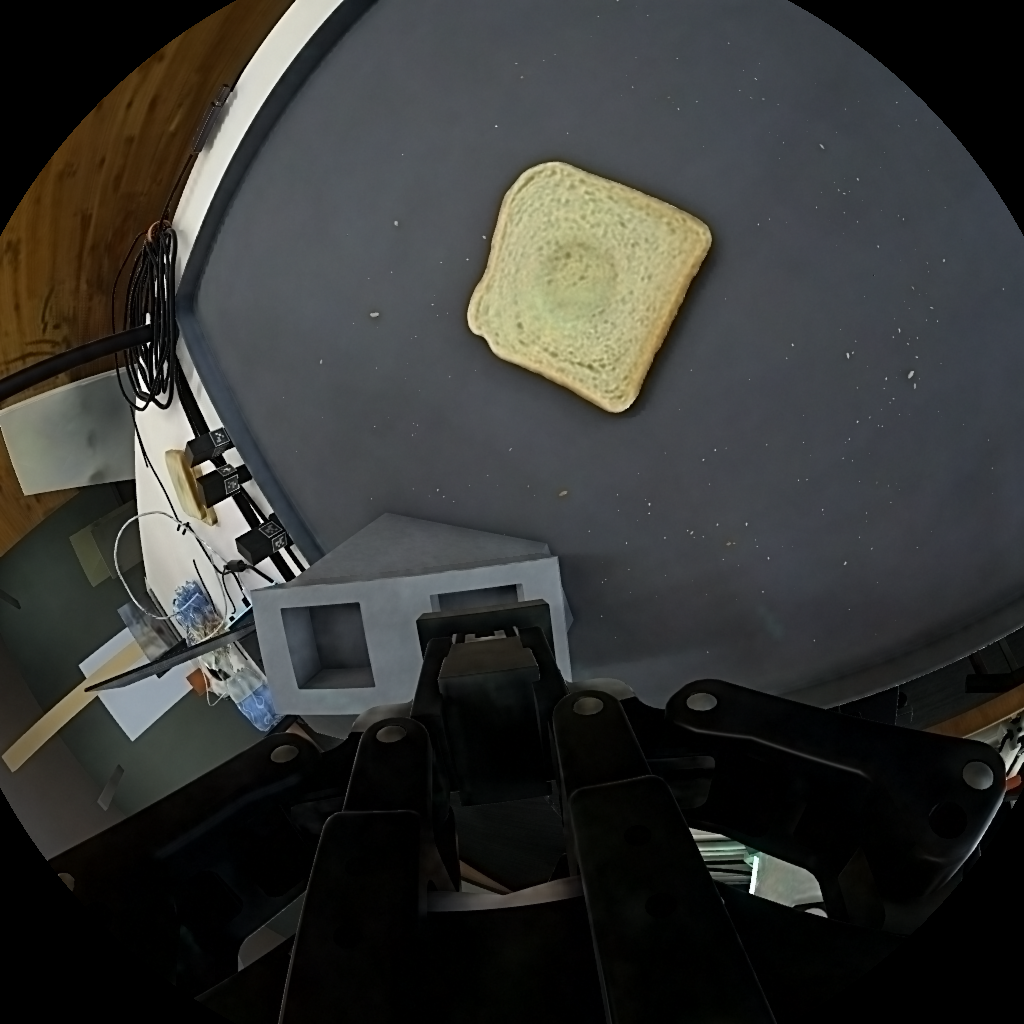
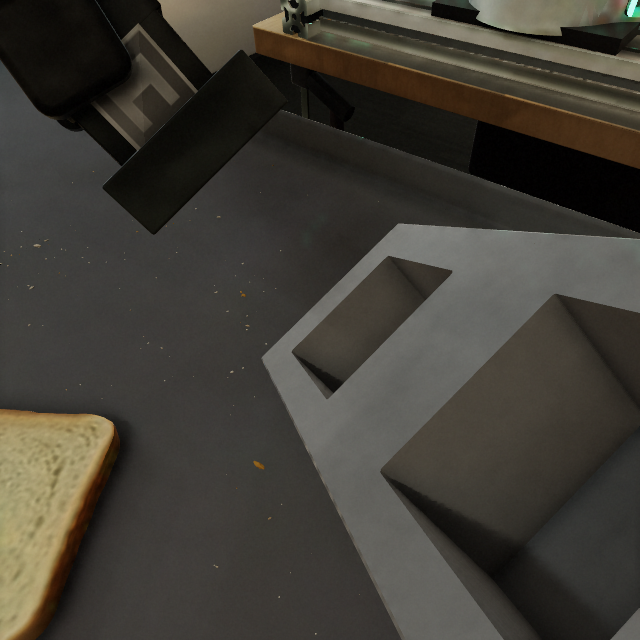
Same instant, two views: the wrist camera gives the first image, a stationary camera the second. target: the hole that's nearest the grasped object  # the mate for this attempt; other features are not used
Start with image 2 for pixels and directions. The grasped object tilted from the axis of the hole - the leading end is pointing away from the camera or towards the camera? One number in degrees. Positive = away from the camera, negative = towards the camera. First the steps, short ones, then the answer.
Leading end at (216, 173)
20 mm back along its center line: (155, 110)
If it were straight, that would be at (156, 108)
The difference has a component of 0.2 px towards the camera
At about 0.72 px/mm, that's 0.2 / 0.72 = 0.3 mm
Its back end leans asin(0.3 / 20) = 1° that way, so its leading end points away from the camera
Answer: 1
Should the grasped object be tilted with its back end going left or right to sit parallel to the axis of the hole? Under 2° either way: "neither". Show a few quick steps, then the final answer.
Leading end at (216, 173)
20 mm back along its center line: (155, 110)
If it were straight, that would be at (156, 108)
The difference has a component of 1.8 px left
At about 4.18 px/mm, that's 1.8 / 4.18 = 0.4 mm
Its back end leans asin(0.4 / 20) = 1° that way, so its leading end points right
Answer: neither
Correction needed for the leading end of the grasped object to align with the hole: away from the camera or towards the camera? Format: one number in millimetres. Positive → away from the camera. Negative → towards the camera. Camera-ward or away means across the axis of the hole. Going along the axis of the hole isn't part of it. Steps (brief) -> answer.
Image 2: leading end at (216, 173), hole at (362, 316)
Image 1: leading end at (490, 663), hole at (482, 634)
Let g be the gap along the axis, d the offset away from image 2's camera, and s the offset to the right in image 2
s ≈ -2.5 mm
In image 2 it looks 51.3 mm out along the axis: 0.93 g + 0.37 d = 51.3
In image 1 it looks 1.8 mm across the axis (right is positive): 1.0 d - 0.05 s = 1.8
Solving: g = 54.5 mm, d = 1.7 mm
Answer: -1.7
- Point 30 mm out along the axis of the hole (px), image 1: (484, 651)
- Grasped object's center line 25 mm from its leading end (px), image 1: (493, 687)
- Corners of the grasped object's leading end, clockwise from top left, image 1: (422, 612), (543, 597), (556, 707), (441, 722)
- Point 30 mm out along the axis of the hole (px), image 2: (290, 238)
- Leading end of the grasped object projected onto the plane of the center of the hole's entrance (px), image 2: (354, 321)
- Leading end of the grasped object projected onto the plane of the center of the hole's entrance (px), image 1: (485, 629)
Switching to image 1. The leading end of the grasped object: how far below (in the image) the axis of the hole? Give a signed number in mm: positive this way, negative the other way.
-2.5
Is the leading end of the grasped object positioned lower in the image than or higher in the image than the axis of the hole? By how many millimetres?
2.5 mm higher
